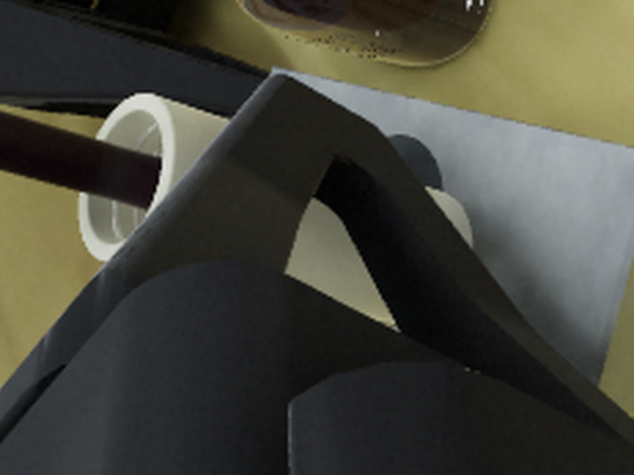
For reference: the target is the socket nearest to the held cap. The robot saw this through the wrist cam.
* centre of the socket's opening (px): (389, 206)
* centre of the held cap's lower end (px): (424, 259)
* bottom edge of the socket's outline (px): (374, 277)
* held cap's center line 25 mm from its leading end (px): (251, 211)
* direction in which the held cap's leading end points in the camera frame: [0.77, 0.26, 0.58]
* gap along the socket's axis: 1.6 mm
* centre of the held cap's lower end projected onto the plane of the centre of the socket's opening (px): (434, 260)

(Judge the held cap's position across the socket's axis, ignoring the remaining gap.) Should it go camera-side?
No.

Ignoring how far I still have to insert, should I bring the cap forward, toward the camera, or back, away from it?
I should bring it back.

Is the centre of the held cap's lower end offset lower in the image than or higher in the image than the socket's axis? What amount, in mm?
5.2 mm lower

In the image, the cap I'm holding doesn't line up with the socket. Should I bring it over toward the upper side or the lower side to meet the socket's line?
upper

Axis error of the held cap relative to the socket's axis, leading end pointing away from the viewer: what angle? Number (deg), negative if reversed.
-4

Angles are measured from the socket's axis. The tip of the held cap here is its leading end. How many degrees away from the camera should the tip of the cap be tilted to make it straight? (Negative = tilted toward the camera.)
4°
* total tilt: 5 degrees
